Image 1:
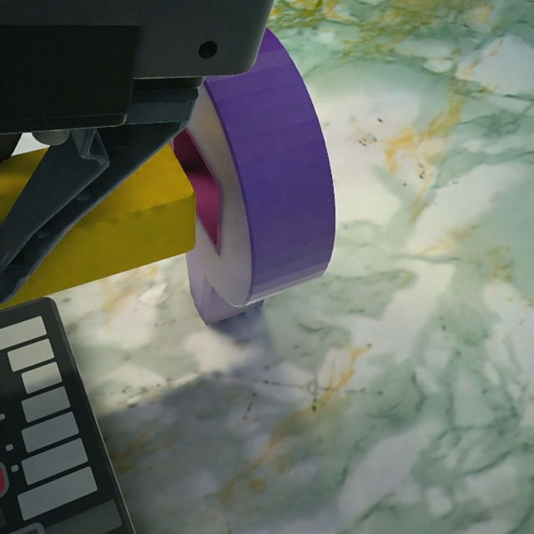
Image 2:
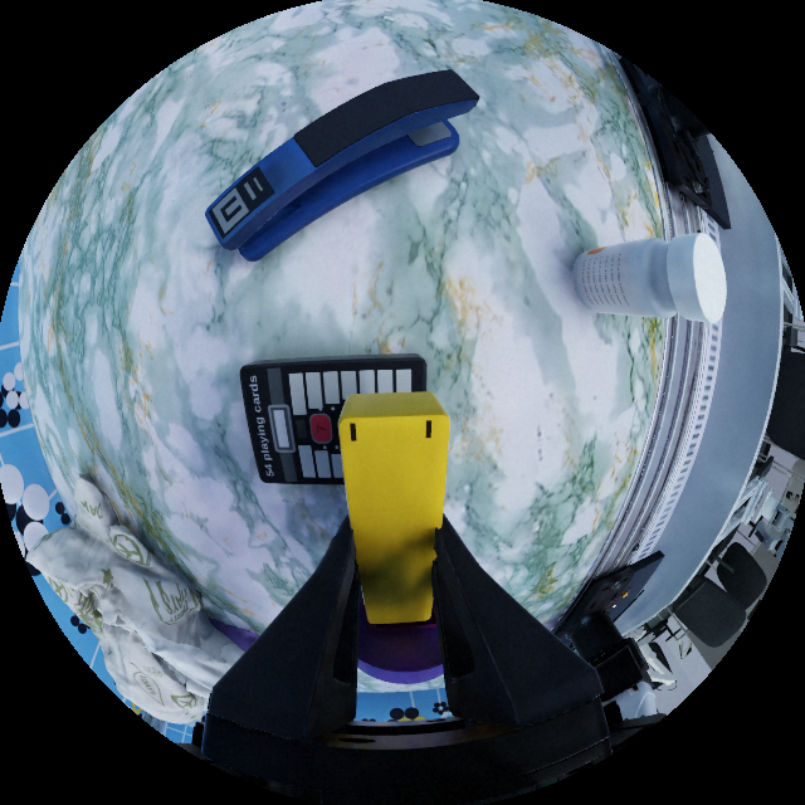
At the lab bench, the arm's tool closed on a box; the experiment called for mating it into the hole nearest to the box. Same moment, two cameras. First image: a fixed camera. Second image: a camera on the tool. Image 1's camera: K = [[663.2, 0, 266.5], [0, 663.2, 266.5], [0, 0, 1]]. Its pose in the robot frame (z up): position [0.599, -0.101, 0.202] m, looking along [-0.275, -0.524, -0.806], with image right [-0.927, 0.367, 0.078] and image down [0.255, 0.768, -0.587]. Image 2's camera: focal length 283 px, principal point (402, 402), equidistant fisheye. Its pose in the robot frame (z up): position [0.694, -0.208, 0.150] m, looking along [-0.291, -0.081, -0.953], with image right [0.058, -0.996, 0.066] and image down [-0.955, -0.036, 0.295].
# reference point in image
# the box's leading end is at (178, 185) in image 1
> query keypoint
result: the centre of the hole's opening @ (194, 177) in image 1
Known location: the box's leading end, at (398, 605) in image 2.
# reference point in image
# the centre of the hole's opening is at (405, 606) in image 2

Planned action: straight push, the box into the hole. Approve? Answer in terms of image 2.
Not yet. Shift the box 4 mm to the right and 3 mm away from the viewer. Then guide it straight in.
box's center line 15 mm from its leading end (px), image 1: (123, 200)
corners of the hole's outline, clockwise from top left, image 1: (171, 105), (218, 186), (216, 247), (174, 170)
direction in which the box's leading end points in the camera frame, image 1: [0.90, -0.29, 0.32]
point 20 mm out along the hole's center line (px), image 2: (405, 585)
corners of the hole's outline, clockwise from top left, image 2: (373, 589), (433, 585), (440, 623), (374, 627)
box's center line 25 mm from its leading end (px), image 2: (397, 577)
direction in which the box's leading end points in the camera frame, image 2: [0.01, 0.95, 0.31]
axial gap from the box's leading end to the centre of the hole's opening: 6 mm
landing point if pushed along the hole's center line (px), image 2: (398, 611)
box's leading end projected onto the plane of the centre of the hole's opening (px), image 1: (199, 179)
